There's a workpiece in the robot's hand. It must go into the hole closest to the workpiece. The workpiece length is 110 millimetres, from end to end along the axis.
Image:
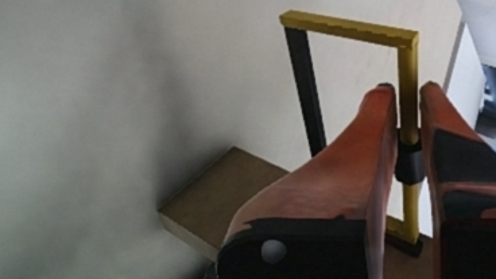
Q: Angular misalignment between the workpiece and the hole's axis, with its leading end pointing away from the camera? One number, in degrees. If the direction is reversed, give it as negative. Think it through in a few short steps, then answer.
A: Leading end at (366, 217)
50 mm back along its center line: (357, 145)
If it were straight, that would be at (366, 143)
The difference has a component of 1.7 px toward the camera
At about 1.75 px/mm, that's 1.7 / 1.75 = 1.0 mm
Its rear end leans asin(1.0 / 50) = 1° that way, so its leading end points away from the camera
So: +1

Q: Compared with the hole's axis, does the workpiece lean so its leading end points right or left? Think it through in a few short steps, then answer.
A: Leading end at (366, 217)
50 mm back along its center line: (357, 145)
If it were straight, that would be at (366, 143)
The difference has a component of 9.3 px left
At about 2.29 px/mm, that's 9.3 / 2.29 = 4.1 mm
Its rear end leans asin(4.1 / 50) = 5° that way, so its leading end points right
So: right

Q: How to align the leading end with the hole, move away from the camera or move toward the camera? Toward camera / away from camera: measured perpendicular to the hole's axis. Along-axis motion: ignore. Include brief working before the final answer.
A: Leading end at (366, 217), hole at (367, 224)
Gap along the axis ≈ 2.5 mm
Pushed straight in, it lands at (366, 220)
Its miss has a component of 4.5 px away from the camera
Scale that way ≈ 1.95 px/mm
Offset = 4.5 / 1.95 = 2.3 mm
So: toward

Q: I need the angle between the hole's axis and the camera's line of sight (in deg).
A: 33 degrees
